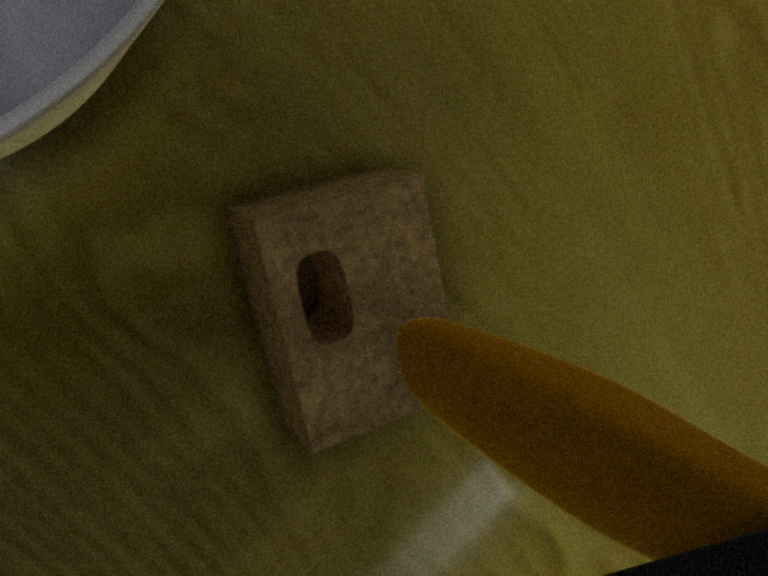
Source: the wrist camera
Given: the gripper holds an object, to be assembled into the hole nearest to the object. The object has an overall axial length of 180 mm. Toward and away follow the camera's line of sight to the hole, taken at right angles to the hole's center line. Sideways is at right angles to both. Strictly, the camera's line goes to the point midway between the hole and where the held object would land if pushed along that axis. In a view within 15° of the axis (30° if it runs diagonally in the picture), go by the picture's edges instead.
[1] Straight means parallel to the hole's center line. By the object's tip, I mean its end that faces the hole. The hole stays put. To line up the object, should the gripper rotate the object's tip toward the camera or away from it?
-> Rotate the tip 10° away from the camera.
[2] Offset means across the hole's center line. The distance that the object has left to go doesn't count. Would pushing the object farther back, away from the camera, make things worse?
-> Yes
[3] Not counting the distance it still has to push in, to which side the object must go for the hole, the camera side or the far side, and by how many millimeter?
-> To the camera side, 4.5 mm.
